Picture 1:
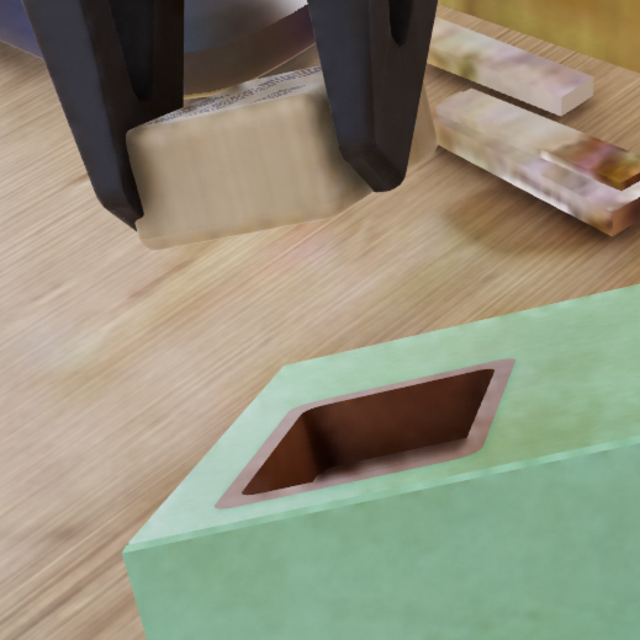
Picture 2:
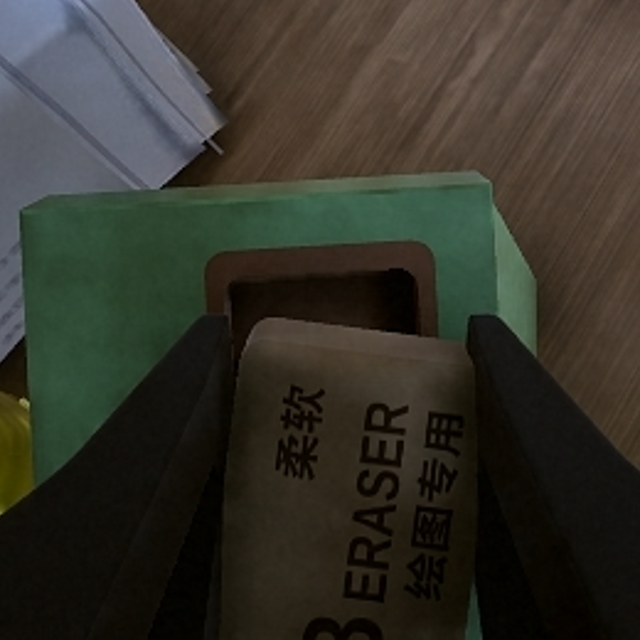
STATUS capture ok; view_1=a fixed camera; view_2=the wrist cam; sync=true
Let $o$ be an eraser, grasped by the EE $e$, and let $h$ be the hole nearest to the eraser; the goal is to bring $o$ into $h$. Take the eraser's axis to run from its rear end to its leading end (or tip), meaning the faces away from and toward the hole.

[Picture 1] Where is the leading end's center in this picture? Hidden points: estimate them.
(299,200)

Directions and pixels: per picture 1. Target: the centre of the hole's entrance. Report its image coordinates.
(376,427)

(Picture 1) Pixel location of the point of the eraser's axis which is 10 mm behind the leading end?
(278,118)

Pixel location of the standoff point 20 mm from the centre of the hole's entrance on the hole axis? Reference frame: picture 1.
(332,266)

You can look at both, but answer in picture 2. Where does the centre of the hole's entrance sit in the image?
(328,423)

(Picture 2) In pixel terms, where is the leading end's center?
(345,507)

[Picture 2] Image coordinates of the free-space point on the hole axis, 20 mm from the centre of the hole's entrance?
(329,481)

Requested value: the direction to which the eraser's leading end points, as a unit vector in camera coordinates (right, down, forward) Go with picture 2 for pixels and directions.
[0.01, 0.04, 1.00]

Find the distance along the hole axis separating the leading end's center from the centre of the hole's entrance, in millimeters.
29

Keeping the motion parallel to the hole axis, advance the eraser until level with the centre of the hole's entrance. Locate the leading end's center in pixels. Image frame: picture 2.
(341,420)

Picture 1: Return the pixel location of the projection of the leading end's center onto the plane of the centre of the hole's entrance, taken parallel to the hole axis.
(362,431)

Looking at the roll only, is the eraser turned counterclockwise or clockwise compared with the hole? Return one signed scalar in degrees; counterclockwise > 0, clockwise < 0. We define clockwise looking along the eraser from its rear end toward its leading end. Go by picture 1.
-10

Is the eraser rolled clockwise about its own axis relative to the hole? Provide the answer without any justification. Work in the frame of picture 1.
yes

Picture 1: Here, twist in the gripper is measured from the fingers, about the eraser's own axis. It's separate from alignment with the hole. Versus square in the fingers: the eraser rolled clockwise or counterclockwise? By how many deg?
8° clockwise

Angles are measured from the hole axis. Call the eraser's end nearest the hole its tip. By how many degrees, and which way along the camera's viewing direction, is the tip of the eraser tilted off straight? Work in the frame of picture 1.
2° away from the camera

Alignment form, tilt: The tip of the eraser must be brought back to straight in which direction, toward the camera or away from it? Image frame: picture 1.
The tip must be brought back 2° toward the camera.

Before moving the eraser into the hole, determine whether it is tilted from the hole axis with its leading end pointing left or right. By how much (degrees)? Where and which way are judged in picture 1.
1° left
